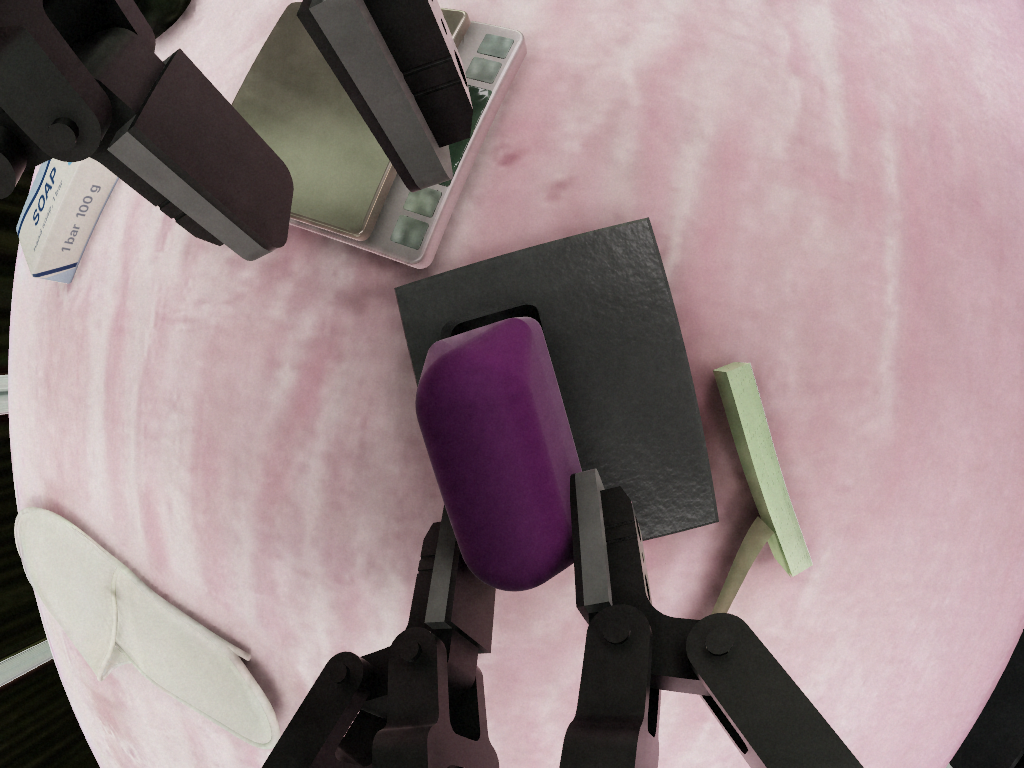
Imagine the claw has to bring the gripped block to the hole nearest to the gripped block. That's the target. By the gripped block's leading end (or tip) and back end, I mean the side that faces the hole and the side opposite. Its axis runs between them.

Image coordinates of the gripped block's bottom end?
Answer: [522, 436]

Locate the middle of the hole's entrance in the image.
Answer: [512, 419]

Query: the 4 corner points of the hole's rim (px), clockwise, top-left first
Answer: [437, 323], [534, 296], [587, 514], [491, 533]

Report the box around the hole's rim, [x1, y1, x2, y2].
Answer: [437, 296, 587, 533]

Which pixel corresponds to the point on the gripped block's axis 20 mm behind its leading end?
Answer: [506, 458]

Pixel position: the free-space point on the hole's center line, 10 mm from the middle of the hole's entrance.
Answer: [506, 424]

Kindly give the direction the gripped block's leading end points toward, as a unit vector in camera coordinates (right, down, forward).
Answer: [0.22, -0.15, 0.96]

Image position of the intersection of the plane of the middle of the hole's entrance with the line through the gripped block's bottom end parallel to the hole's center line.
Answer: [526, 432]

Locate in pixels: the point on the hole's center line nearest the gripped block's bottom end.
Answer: [507, 423]

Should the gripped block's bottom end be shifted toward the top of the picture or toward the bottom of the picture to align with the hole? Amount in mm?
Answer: 3.8 mm up

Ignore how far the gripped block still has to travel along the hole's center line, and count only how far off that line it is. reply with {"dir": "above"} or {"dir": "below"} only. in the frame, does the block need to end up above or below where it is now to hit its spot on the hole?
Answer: {"dir": "above"}

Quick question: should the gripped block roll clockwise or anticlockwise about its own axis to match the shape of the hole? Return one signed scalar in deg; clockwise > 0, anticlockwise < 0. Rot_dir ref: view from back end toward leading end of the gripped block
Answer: 1

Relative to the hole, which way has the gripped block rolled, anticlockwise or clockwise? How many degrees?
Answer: 1° anticlockwise

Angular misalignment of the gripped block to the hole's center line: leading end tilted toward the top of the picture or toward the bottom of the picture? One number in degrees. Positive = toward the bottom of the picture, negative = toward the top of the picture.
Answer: -6

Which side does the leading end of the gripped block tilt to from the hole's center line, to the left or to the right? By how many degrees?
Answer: 4° right

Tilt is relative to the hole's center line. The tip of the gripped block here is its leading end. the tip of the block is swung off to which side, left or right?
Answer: right

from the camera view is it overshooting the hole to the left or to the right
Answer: to the right

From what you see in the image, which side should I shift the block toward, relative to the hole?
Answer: The left

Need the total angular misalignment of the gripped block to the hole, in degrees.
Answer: 7
